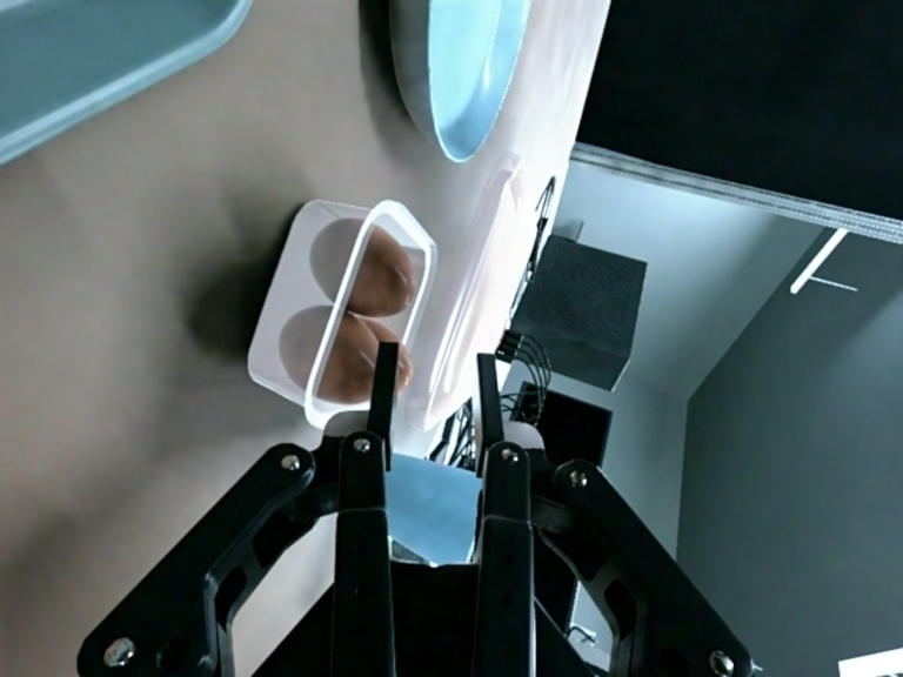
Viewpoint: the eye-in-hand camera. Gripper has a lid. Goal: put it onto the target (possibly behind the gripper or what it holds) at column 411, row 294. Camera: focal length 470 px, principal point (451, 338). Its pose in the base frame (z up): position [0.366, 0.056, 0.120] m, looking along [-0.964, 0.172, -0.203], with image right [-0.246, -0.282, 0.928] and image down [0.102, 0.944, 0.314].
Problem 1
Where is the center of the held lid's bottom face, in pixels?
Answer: (473, 298)

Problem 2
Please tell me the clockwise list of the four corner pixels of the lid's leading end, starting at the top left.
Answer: (505, 127), (521, 211), (455, 393), (394, 440)

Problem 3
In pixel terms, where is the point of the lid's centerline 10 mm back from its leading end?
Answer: (495, 306)

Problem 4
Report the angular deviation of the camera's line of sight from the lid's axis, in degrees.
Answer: 81 degrees

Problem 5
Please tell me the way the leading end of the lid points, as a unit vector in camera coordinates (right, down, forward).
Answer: [-0.92, -0.35, 0.17]

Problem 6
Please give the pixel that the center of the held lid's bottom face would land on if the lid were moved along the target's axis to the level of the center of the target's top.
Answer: (408, 278)

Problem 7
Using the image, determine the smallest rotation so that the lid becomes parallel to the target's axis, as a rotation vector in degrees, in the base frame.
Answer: [2, 1, 0]

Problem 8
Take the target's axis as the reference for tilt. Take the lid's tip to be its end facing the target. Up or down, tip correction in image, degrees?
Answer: Down 2°

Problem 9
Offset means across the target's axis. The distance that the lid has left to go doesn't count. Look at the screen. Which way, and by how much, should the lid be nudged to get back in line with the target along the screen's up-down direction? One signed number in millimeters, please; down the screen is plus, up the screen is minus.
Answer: +6 mm

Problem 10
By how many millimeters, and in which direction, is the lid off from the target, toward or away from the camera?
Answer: 11 mm toward the camera

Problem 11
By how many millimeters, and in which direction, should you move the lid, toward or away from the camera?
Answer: 11 mm away from the camera

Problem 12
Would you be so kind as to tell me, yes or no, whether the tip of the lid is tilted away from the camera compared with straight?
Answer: No

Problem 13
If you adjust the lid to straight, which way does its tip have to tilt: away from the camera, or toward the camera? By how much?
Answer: Away from the camera, 2 degrees

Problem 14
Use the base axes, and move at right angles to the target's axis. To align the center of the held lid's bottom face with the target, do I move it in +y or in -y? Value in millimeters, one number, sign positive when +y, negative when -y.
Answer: 7

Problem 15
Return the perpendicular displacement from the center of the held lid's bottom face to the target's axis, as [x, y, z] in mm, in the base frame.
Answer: [-10.5, 7.2, 0.0]

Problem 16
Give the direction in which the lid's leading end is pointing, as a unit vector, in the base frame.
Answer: [0.02, -0.04, -1.00]

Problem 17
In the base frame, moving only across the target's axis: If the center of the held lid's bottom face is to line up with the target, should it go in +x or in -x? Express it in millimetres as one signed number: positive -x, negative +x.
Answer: 11

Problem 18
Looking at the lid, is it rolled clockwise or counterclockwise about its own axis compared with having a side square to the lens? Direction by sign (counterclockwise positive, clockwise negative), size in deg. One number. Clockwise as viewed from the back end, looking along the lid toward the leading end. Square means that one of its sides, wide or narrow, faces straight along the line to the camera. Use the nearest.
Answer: 0
